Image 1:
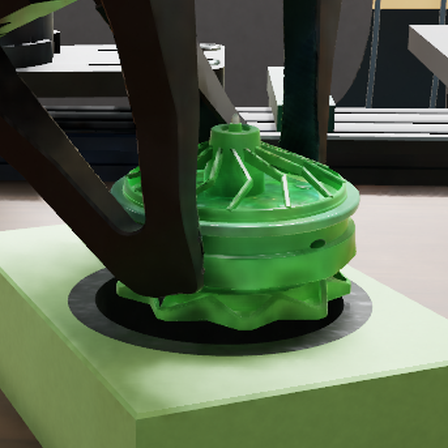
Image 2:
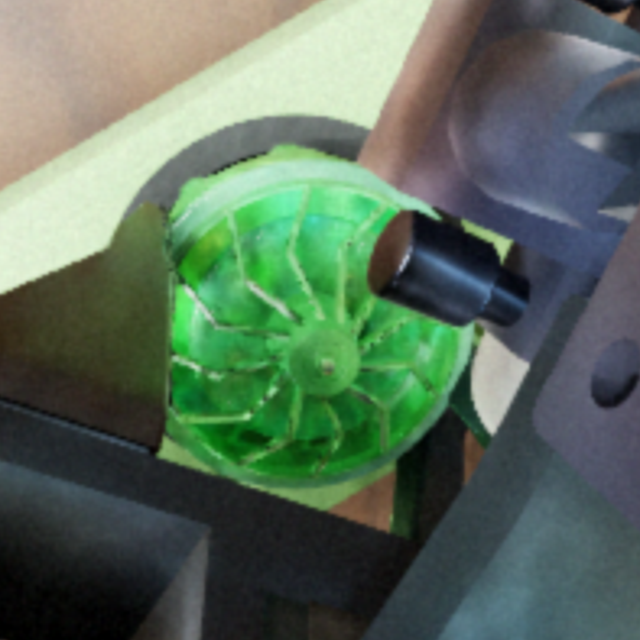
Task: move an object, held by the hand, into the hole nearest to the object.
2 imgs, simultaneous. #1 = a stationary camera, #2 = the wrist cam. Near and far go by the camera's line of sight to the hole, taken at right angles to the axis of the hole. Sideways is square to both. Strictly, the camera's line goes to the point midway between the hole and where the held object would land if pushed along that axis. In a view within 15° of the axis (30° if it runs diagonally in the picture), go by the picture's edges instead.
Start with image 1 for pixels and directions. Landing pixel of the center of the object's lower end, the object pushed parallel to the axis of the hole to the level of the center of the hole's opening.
(231, 296)
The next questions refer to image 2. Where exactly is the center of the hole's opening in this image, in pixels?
(292, 302)
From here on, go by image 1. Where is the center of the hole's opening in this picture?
(218, 297)
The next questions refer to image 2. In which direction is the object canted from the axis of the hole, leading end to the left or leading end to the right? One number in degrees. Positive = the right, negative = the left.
-1.1
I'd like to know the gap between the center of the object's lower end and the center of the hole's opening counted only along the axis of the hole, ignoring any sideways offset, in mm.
2.1
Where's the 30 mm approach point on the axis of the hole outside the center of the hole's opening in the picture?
(322, 365)
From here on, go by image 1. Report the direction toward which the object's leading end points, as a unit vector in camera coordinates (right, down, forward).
[0.01, 0.96, 0.30]
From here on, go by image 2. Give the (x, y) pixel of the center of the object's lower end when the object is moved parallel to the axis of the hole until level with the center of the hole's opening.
(284, 288)
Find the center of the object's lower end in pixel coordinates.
(286, 291)
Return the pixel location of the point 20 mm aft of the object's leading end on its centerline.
(307, 329)
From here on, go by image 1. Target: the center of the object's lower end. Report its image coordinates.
(231, 286)
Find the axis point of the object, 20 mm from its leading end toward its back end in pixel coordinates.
(233, 196)
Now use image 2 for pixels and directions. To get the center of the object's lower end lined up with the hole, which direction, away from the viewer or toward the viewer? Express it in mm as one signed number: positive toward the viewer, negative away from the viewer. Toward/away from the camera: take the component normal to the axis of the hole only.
-3.0
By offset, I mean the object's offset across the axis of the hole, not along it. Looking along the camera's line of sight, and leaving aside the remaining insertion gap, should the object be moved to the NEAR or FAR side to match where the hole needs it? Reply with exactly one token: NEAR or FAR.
FAR
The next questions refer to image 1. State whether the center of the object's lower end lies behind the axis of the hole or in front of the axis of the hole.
behind
